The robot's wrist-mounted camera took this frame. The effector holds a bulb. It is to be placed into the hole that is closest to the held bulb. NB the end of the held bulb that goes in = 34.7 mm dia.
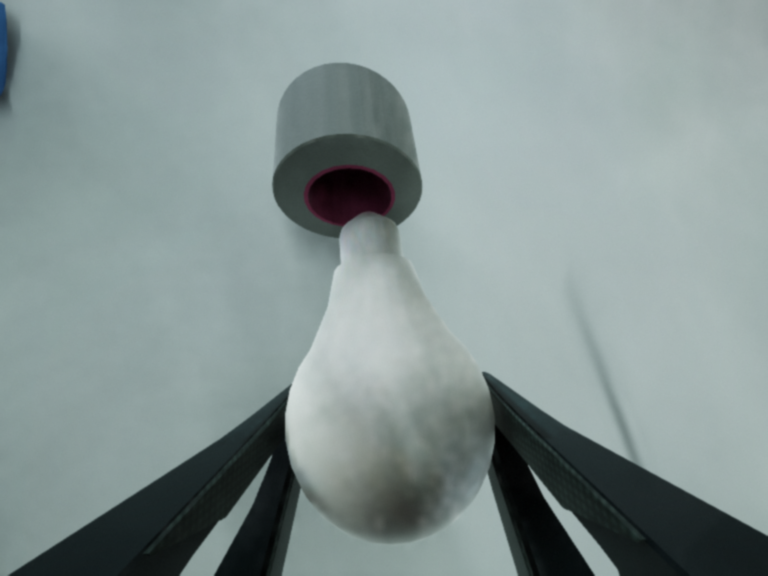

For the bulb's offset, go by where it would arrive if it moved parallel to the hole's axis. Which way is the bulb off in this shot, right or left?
It's off to the right.
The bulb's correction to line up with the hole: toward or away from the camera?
Toward
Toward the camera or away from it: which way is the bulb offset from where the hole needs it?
Away
